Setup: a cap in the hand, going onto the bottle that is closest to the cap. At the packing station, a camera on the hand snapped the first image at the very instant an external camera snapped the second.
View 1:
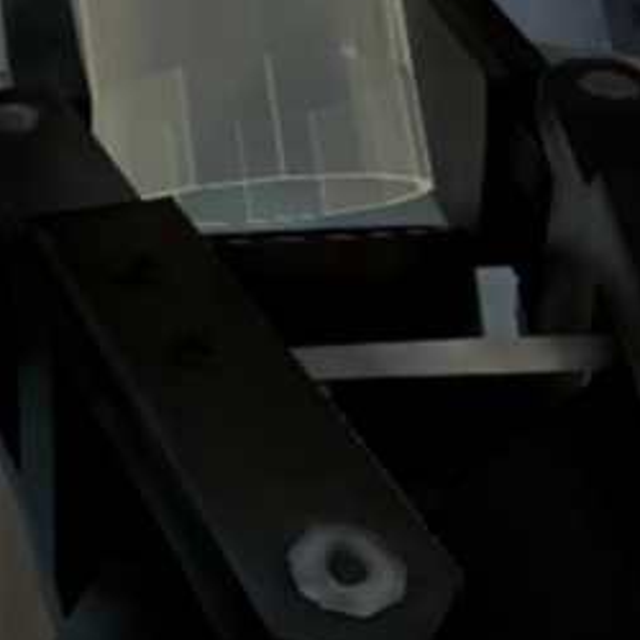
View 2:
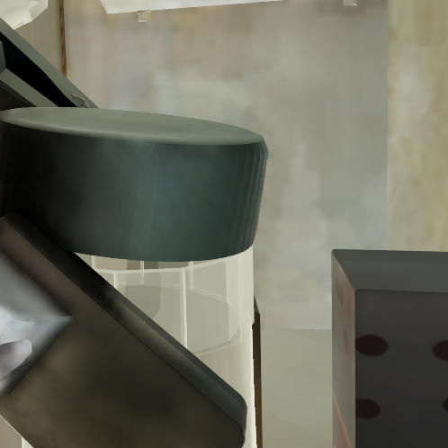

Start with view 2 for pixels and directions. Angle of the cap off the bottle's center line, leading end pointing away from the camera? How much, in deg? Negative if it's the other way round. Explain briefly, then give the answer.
If it were straight, the cap would be seen about 78° from end-on
It's seen about 76° from end-on
Its rear end leans 78 - 76 = 2° nearer to the camera, so its leading end points further from the camera
Answer: 2
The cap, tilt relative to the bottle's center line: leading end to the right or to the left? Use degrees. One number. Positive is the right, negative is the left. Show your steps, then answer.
Leading end at (113, 219)
10 mm back along its center line: (119, 156)
If it were straight, that would be at (110, 155)
The difference has a component of 8.7 px to the right
At about 6.65 px/mm, that's 8.7 / 6.65 = 1.3 mm
Its rear end leans asin(1.3 / 10) = 7° that way, so its leading end points to the left
Answer: -7
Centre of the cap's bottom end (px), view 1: (265, 233)
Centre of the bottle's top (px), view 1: (265, 203)
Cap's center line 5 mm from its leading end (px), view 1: (269, 282)
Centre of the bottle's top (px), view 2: (129, 240)
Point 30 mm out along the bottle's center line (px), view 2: (123, 45)
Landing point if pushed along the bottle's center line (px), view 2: (113, 241)
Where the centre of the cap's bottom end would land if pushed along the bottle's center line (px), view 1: (260, 200)
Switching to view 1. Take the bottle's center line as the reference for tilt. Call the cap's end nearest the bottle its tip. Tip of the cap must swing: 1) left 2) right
1
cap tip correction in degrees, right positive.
-2
